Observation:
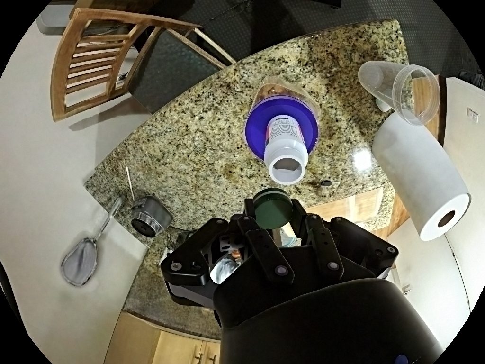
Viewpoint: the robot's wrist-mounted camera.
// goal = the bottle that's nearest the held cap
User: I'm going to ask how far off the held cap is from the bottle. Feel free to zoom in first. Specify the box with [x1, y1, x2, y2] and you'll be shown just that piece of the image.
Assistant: [200, 120, 320, 240]
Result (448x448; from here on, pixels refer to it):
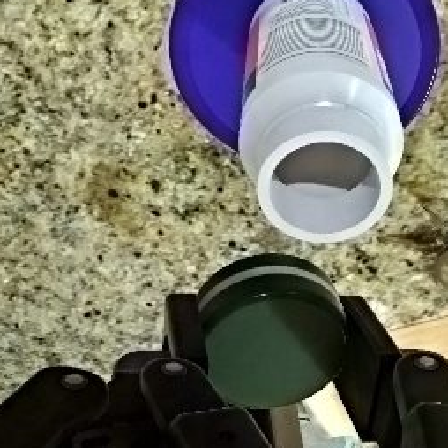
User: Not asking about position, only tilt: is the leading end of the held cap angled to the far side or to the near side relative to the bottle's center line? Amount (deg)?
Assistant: Far side, 7°
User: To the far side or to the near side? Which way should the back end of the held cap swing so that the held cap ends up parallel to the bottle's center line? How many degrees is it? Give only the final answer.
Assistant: Far side, 7°
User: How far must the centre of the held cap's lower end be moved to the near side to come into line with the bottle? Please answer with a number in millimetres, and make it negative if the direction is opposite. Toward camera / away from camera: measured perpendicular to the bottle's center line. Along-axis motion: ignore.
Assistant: 15.1
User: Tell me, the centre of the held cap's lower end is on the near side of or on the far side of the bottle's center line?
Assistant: Far side
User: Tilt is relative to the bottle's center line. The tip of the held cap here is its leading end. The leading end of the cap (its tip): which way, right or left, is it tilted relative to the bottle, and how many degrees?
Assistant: Left, 10°
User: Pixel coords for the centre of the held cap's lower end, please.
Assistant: [265, 316]
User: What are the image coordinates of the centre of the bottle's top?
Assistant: [325, 190]
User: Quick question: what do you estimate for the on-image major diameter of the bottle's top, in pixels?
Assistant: 137 px
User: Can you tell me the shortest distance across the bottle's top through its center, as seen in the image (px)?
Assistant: 112 px
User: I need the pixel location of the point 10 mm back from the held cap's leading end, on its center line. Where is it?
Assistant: [270, 342]
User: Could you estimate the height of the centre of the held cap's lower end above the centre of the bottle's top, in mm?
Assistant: 32.7 mm
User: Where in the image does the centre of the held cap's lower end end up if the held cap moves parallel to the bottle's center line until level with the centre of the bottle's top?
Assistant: [269, 233]
